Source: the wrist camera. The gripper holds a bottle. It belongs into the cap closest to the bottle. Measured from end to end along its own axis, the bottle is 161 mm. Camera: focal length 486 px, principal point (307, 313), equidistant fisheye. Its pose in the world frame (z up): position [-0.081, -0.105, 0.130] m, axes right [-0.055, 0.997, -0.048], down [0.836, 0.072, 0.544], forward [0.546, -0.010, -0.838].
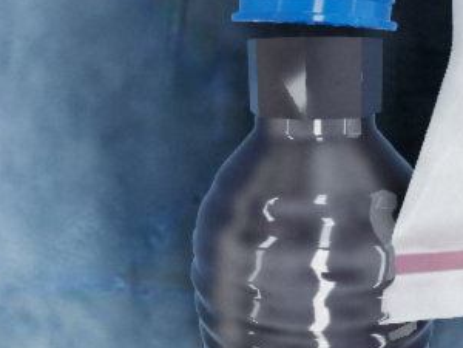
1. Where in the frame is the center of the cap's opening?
(314, 23)
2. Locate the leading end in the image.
(314, 37)
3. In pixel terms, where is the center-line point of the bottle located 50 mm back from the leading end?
(316, 267)
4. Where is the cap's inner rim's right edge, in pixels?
(377, 28)
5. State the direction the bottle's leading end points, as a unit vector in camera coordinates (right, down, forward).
[-0.01, -0.85, -0.53]
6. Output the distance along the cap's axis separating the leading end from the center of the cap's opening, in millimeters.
2.9 mm
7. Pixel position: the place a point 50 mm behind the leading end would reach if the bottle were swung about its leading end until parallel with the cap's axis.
(301, 264)
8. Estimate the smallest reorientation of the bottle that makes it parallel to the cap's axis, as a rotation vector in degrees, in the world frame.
[0, 1, -4]
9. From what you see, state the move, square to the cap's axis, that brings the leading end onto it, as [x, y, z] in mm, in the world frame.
[0.0, -0.3, -3.6]
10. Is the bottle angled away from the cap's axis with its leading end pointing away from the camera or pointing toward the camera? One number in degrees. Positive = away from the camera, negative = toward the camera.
1
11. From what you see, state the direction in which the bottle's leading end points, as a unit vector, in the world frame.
[-1.00, -0.07, -0.02]
